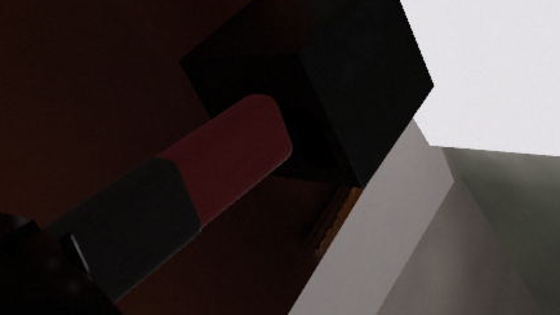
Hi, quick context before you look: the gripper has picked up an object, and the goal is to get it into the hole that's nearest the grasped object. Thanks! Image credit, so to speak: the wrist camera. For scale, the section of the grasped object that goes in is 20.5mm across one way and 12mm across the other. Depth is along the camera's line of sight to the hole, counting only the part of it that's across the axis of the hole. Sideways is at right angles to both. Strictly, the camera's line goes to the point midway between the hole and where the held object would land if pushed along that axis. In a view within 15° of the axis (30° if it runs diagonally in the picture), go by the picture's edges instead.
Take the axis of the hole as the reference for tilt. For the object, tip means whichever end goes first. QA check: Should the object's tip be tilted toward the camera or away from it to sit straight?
The tip should be tilted 2° toward the camera.
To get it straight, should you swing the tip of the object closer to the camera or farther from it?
closer
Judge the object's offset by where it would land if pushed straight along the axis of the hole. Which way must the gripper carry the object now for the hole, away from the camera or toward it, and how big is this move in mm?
Away from the camera, 3.1 mm.
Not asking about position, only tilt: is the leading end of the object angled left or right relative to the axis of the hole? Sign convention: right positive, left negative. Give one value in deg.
8
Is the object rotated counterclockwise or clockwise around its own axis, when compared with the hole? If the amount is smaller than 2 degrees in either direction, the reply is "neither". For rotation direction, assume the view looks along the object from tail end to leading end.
neither
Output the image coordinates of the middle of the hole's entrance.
(309, 139)
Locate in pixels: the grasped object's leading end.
(275, 120)
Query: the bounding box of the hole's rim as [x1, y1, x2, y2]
[282, 108, 337, 168]
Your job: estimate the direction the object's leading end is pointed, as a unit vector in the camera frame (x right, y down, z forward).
[0.67, -0.41, 0.62]
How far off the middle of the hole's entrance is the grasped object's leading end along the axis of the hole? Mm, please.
5.2 mm
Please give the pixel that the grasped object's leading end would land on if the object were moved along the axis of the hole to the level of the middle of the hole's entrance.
(285, 109)
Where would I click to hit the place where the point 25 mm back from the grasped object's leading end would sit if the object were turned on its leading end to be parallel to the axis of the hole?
(219, 181)
